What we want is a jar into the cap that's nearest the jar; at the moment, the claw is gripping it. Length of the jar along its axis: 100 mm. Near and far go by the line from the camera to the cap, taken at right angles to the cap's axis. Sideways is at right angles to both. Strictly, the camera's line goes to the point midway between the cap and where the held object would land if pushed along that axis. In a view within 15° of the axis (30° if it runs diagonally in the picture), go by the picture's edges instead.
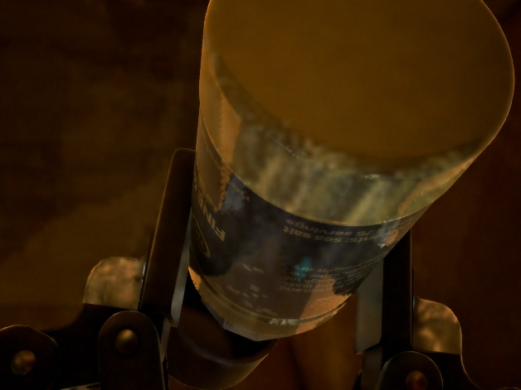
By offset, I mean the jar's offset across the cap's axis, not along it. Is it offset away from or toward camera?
Toward

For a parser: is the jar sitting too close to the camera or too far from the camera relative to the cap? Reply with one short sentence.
It is too close to the camera.

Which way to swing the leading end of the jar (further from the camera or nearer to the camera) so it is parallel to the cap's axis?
Nearer

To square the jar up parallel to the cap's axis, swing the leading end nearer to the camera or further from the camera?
Nearer

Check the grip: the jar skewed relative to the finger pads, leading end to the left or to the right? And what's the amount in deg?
Left, 1.8 deg

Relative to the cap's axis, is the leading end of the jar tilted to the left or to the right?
Right
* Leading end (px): [261, 276]
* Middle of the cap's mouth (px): [224, 302]
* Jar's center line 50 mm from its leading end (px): [294, 198]
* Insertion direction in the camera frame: [-0.44, 0.65, 0.62]
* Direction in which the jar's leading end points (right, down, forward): [-0.13, 0.47, 0.87]
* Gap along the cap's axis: 24.3 mm
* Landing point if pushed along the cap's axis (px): [228, 318]
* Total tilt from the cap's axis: 25.1 deg
